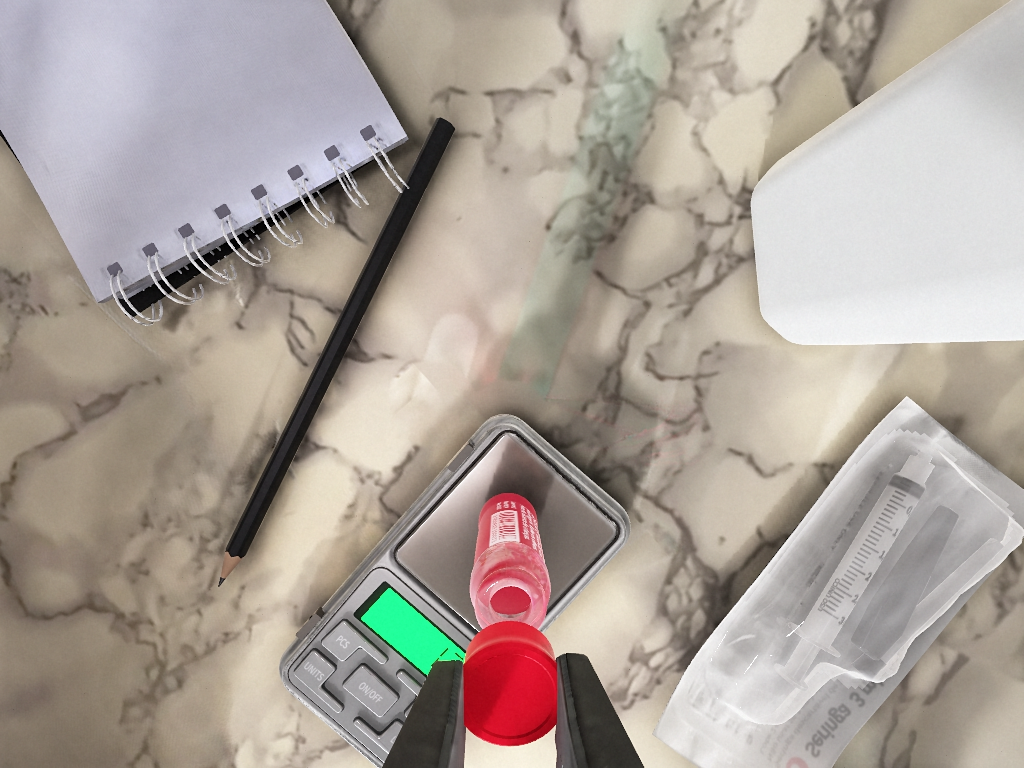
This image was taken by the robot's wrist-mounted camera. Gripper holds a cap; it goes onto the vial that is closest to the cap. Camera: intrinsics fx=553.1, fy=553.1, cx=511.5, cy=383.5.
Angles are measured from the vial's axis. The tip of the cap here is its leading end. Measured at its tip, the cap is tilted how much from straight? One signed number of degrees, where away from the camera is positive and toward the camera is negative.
-3°
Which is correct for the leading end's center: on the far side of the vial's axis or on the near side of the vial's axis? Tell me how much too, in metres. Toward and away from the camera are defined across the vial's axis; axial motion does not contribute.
Near side, 0.0002 m
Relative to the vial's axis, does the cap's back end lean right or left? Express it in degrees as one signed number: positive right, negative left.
0
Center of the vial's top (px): (510, 608)
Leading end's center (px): (509, 662)
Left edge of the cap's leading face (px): (464, 663)
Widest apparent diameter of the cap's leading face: 90 px
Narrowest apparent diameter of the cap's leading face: 84 px
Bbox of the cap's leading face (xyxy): [464, 619, 554, 703]
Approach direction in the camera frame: [-0.02, -0.07, 1.00]
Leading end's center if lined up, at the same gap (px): (512, 663)
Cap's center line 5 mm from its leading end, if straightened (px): (510, 679)
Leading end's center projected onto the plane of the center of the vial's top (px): (508, 607)
